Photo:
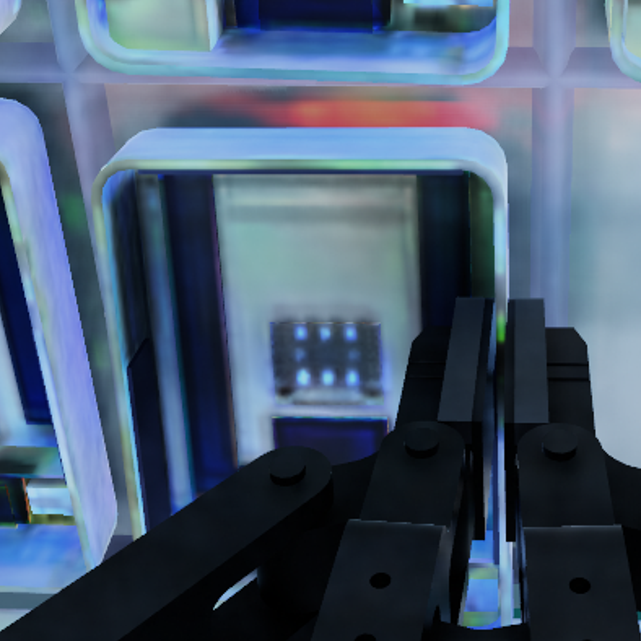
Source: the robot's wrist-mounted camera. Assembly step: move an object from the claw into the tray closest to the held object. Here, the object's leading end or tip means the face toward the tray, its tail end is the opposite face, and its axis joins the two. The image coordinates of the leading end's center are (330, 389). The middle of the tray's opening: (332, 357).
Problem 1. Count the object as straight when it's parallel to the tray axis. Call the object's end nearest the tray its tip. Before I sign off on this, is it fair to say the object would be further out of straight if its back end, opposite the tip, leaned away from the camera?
No
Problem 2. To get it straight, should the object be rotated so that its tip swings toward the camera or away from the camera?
Toward the camera
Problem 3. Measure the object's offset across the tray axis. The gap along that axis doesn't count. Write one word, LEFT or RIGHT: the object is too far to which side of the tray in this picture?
RIGHT
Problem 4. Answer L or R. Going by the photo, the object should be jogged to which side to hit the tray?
L
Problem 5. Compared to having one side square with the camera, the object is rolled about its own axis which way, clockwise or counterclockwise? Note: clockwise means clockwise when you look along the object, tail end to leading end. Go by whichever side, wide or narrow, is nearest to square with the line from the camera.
Counterclockwise
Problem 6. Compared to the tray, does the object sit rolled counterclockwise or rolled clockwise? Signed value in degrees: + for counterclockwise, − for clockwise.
1
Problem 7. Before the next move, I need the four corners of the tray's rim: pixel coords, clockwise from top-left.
(77, 82), (546, 87), (538, 580), (163, 568)
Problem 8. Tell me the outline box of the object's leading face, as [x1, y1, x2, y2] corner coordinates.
[128, 124, 509, 623]
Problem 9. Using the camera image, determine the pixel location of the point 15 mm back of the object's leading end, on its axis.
(316, 435)
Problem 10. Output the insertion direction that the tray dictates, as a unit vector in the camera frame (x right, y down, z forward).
[0.05, -0.44, 0.90]
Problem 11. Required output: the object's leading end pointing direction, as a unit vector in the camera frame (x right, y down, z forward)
[0.06, -0.29, 0.95]
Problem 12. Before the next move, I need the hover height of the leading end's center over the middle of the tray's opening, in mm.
9 mm
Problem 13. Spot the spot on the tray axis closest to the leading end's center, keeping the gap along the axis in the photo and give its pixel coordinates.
(325, 386)
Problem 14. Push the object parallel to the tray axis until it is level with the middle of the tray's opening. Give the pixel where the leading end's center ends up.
(337, 359)
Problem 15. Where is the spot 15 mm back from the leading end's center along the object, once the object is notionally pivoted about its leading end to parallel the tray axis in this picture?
(317, 446)
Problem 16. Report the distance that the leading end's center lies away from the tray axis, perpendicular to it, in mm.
1 mm
